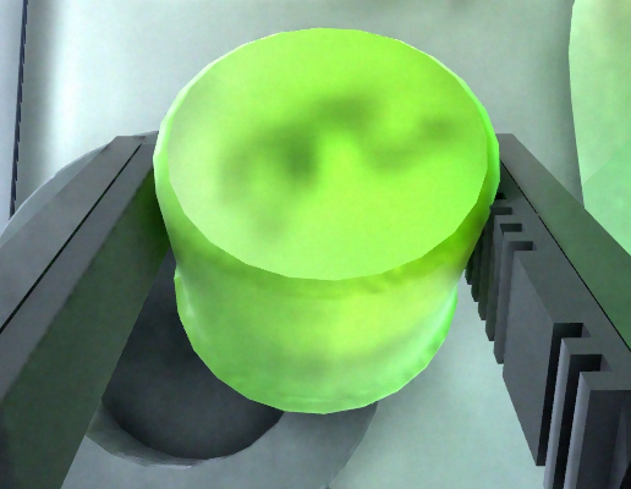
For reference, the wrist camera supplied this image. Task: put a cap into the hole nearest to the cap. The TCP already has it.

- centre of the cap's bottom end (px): (316, 281)
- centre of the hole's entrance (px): (177, 329)
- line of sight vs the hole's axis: 13°
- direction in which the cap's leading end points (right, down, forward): [0.00, 0.50, 0.87]
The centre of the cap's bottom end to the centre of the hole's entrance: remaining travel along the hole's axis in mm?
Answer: Can't tell exactly when looking along the axis: roughly 1 to 14 mm. A side view would help.
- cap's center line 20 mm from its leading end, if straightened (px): (310, 253)
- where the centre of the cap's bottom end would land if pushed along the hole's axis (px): (317, 288)
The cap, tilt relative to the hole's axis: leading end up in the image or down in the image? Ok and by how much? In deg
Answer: 18° down
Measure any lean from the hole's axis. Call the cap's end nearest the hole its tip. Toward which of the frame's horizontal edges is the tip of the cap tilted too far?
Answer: Toward the bottom edge
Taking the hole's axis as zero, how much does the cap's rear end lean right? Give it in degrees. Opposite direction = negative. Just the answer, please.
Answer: +1
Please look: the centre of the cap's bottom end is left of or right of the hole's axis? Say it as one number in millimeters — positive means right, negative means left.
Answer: +20
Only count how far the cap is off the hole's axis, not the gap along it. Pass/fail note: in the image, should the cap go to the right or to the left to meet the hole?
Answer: To the left
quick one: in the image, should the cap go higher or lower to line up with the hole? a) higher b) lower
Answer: b
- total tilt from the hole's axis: 18°
